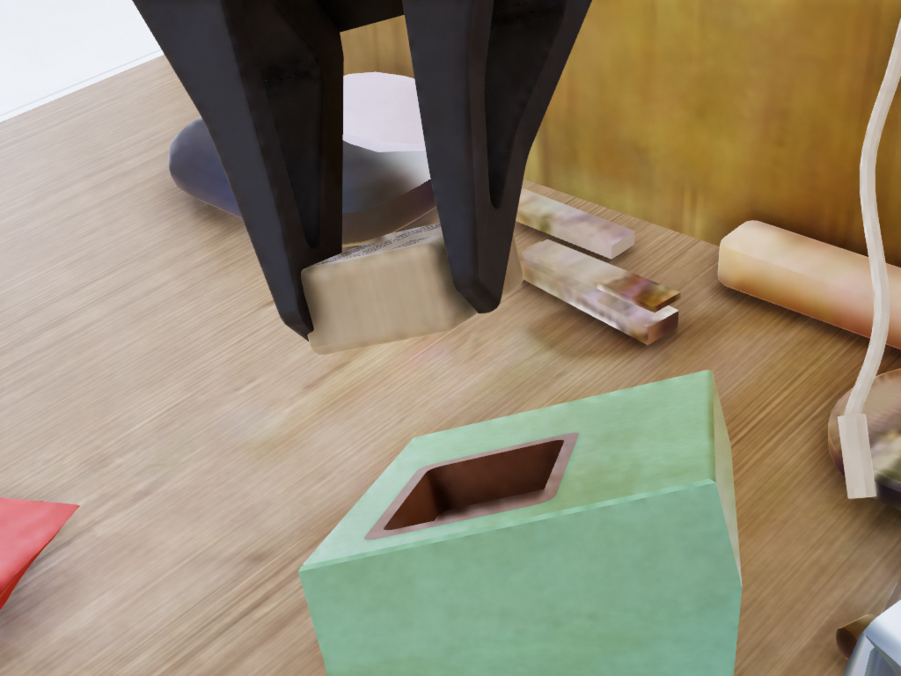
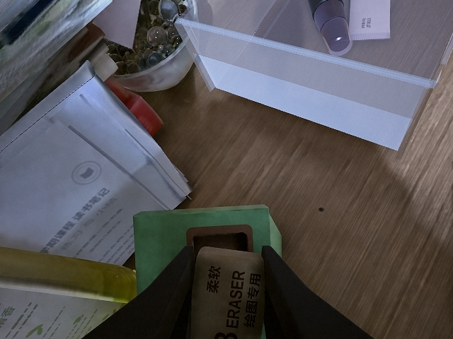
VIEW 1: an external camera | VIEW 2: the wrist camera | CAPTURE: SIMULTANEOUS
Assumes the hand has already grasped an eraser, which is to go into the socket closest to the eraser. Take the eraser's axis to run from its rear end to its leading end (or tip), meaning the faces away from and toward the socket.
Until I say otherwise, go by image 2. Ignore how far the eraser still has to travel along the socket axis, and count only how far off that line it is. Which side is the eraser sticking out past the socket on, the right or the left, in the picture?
right
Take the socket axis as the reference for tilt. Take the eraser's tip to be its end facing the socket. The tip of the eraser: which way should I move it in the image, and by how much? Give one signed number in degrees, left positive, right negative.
2°
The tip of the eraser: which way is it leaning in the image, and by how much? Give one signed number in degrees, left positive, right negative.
-2°
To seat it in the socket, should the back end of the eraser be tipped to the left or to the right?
right
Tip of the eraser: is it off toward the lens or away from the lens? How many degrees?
Away from the lens, 2°
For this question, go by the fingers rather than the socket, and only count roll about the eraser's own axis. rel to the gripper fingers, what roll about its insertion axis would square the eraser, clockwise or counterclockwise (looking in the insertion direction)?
counterclockwise
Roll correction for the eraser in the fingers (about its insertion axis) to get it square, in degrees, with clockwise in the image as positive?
-8°
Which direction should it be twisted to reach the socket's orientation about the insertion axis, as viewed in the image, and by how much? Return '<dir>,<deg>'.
counterclockwise,10
